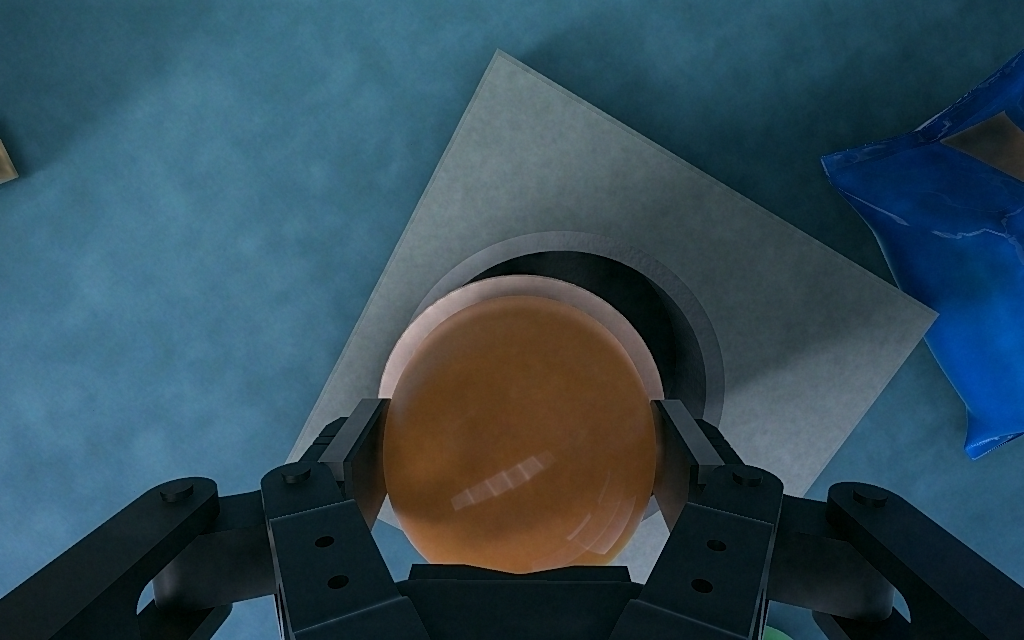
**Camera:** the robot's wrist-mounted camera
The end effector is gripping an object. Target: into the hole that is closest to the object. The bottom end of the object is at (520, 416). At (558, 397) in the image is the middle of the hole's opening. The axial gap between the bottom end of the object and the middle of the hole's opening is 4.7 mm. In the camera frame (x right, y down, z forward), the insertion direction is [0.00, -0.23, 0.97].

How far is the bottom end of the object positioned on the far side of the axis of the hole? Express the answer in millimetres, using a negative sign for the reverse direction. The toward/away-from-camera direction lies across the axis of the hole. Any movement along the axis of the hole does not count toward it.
+2.6
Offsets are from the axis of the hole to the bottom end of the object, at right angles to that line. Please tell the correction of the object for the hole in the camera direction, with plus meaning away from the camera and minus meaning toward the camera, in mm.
-2.6 mm
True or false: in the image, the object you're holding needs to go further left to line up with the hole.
False
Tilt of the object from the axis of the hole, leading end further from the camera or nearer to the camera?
Further
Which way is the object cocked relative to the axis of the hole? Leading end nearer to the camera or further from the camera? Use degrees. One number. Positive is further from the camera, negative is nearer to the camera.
+3
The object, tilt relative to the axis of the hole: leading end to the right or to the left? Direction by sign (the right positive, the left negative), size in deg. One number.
+1
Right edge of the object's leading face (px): (663, 402)
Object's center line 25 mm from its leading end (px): (519, 451)
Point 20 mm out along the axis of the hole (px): (564, 426)
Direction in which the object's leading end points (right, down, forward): [0.03, -0.18, 0.98]
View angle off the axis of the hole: 21 degrees
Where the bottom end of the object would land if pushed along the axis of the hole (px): (520, 410)
